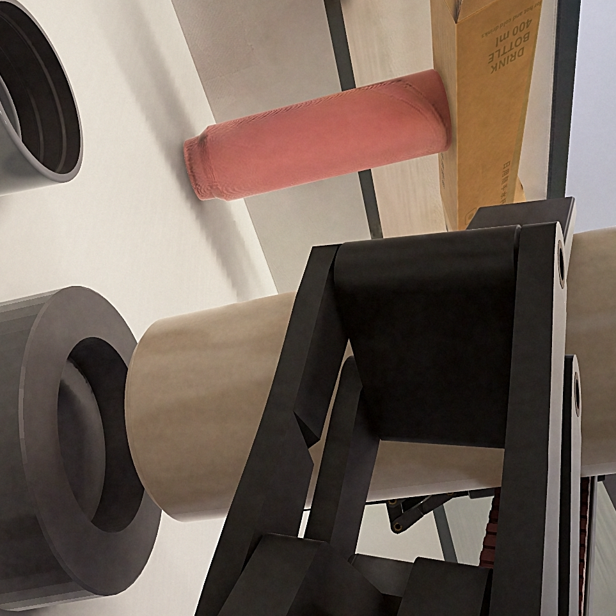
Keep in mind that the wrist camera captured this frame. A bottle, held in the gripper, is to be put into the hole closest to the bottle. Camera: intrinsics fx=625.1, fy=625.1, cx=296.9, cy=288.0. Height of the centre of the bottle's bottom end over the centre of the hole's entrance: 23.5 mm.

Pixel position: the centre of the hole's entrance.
[108, 431]
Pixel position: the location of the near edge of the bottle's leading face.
[122, 427]
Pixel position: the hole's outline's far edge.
[145, 423]
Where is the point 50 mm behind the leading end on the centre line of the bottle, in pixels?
[343, 390]
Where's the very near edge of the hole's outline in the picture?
[59, 441]
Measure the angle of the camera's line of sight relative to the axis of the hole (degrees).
65.0°
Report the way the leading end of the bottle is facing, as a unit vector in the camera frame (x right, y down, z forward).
[-0.95, 0.19, 0.24]
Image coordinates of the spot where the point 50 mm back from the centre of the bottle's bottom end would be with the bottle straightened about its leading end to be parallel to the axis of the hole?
[345, 383]
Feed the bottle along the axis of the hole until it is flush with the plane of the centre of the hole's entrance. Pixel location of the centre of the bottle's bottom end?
[96, 432]
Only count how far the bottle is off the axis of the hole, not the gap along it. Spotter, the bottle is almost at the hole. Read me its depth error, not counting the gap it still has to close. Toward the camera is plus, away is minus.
+7.8 mm
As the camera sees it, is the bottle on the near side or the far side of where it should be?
the near side
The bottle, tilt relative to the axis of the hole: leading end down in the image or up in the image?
Up
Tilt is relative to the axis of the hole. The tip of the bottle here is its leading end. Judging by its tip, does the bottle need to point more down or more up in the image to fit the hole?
down
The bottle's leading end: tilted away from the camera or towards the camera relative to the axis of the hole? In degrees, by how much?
Away, 7.4°
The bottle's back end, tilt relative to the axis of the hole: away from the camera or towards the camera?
Towards
